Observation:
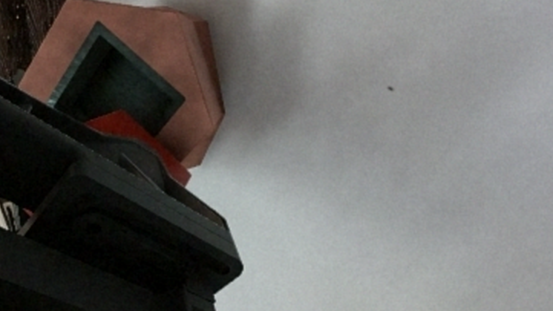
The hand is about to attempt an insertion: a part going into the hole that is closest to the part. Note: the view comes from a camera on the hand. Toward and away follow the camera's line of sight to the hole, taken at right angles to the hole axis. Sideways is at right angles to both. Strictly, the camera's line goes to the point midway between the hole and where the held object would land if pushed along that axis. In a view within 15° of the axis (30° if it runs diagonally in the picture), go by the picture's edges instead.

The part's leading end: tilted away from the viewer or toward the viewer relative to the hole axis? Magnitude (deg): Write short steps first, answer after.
If it were straight, the part would be seen about 26° from end-on
It's seen about 27° from end-on
Its back end leans 27 - 26 = 1° away from the viewer, so its leading end points toward the viewer
So: 1° toward
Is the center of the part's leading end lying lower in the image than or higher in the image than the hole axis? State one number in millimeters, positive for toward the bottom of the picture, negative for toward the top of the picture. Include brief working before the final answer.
Leading end at (129, 173), hole at (109, 104)
Gap along the axis ≈ 6.6 mm
Pushed straight in, it lands at (133, 170)
Its miss has a component of 68.4 px toward the bottom of the picture
Scale that way ≈ 1.82 px/mm
Offset = 68.4 / 1.82 = 37.6 mm
So: 37.6
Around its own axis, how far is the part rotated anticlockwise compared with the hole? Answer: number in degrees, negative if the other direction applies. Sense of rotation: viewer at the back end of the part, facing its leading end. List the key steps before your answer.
Across its leading end, its midline runs from (95, 142) to (162, 204)
Matched to the hole, that would run from (95, 142) to (163, 204)
So it's rolled about 1° clockwise
So: -1
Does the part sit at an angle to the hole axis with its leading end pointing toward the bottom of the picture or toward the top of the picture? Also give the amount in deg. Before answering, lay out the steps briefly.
Leading end at (129, 173)
10 mm back along its center line: (122, 179)
If it were straight, that would be at (122, 179)
The difference has a component of 0.0 px toward the top of the picture
At about 1.91 px/mm, that's 0.0 / 1.91 = 0.0 mm
Its back end leans asin(0.0 / 10) = 0° that way
So: 0°
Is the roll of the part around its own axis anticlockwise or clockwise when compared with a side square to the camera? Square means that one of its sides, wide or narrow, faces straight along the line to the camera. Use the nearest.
Anticlockwise
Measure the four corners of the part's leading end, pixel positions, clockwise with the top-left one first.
(122, 108), (193, 174), (135, 232), (71, 172)
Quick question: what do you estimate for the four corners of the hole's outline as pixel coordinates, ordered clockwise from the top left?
(99, 33), (173, 100), (117, 168), (51, 109)
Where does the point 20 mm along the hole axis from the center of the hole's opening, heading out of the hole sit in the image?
(93, 109)
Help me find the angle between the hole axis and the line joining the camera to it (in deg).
24
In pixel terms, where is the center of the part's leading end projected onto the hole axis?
(104, 106)
